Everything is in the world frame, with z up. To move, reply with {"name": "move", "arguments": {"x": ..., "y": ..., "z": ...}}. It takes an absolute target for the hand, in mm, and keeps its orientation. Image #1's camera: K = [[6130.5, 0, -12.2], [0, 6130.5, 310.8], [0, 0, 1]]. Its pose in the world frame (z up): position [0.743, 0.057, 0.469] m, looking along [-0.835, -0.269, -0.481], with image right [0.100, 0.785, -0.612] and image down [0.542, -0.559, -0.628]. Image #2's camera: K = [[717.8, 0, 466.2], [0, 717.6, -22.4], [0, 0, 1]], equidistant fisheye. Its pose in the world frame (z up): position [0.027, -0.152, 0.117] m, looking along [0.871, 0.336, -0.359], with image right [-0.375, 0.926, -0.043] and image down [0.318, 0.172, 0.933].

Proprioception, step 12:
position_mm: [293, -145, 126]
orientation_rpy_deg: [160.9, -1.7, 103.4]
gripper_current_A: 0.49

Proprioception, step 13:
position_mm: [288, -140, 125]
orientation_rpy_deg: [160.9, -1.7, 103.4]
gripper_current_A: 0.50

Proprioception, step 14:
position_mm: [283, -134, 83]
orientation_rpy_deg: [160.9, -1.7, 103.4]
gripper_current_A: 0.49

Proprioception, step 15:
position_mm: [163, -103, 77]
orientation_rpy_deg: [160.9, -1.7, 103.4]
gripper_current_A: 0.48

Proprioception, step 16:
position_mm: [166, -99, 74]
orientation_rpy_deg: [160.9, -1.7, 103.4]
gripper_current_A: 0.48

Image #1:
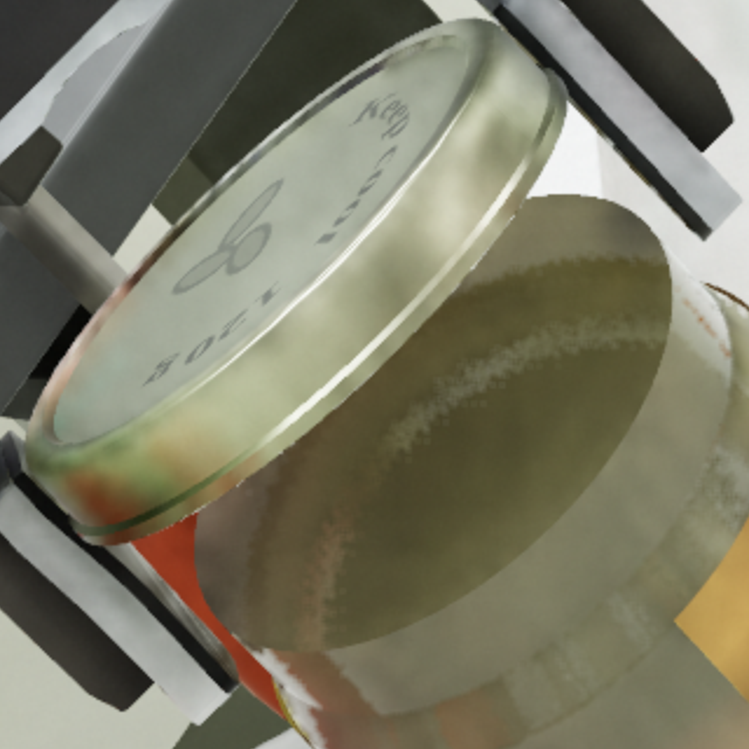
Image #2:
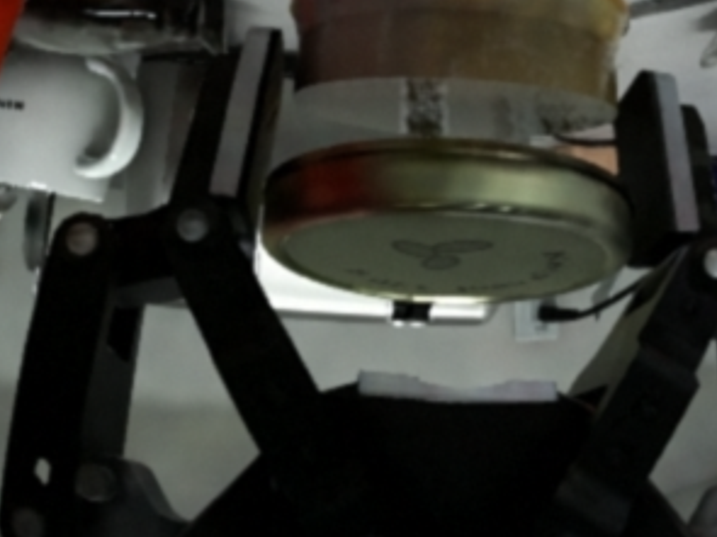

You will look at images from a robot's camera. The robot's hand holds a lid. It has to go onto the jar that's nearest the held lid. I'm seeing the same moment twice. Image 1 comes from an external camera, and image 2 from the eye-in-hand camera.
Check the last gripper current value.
0.48 A

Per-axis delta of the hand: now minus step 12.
[-127, 46, -52]

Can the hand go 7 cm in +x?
{"name": "move", "arguments": {"x": 236, "y": -99, "z": 74}}

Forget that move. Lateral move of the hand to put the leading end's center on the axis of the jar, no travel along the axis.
{"name": "move", "arguments": {"x": 165, "y": -99, "z": 74}}
